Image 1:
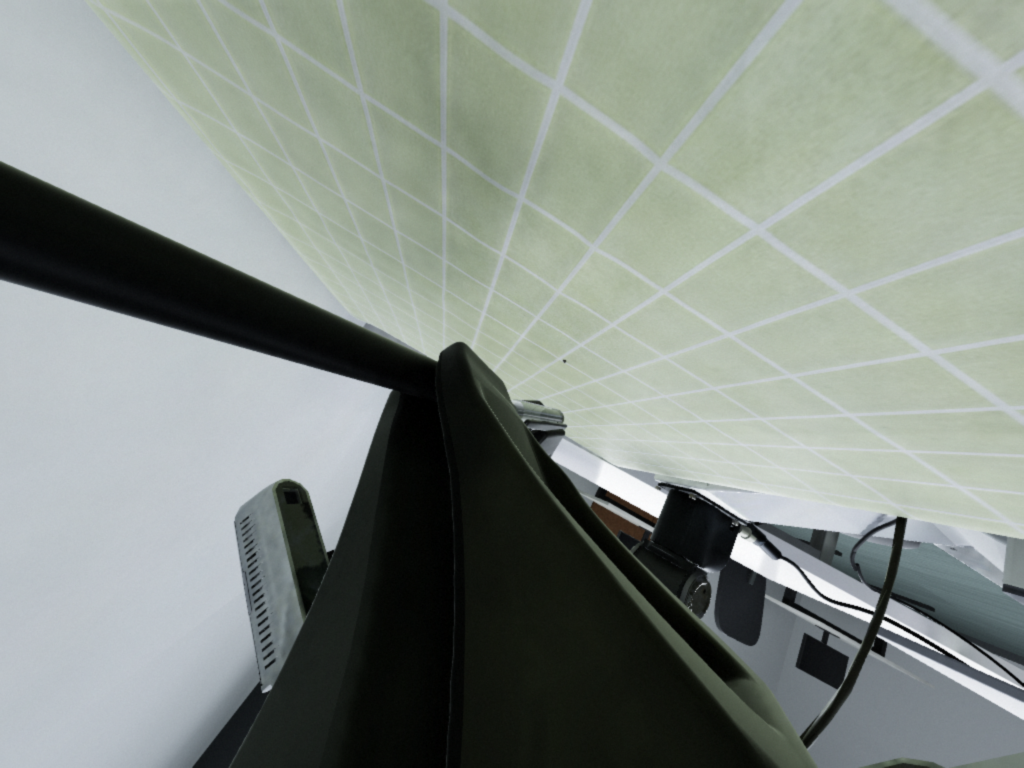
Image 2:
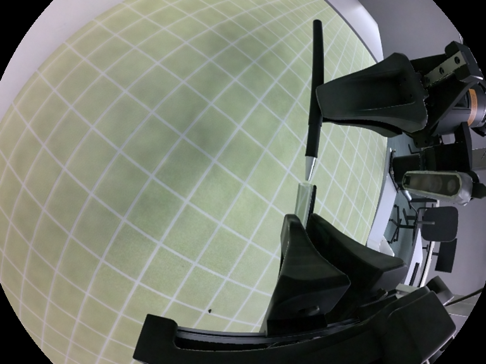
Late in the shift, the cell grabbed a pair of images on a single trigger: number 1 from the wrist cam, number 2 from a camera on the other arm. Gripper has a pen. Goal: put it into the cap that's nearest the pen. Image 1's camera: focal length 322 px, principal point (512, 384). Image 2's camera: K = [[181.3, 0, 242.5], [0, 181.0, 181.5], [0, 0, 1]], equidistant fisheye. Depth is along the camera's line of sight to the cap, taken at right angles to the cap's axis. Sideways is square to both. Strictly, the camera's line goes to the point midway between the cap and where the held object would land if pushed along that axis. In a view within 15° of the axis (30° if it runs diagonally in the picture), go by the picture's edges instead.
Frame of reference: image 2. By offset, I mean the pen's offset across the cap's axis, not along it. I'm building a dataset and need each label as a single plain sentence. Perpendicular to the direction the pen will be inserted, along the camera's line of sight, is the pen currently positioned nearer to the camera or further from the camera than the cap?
It is positioned further from the camera.
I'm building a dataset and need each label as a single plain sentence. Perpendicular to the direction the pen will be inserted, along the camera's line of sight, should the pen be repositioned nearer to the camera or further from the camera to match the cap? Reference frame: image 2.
It should be repositioned nearer to the camera.
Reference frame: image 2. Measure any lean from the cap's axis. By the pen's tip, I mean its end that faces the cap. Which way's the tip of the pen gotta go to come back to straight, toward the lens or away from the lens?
Away
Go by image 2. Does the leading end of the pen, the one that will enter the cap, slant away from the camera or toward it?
toward
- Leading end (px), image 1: (514, 410)
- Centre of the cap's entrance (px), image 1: (514, 411)
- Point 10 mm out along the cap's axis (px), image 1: (500, 408)
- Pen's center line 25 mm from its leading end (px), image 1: (489, 401)
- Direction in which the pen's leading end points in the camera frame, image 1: [0.35, 0.20, 0.92]
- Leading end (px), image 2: (307, 180)
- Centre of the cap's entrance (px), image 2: (305, 184)
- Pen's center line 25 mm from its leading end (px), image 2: (313, 142)
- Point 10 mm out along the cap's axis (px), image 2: (307, 169)
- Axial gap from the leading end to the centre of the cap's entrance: 2 mm
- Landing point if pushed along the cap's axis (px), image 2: (306, 184)
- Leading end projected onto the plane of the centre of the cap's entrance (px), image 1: (517, 411)
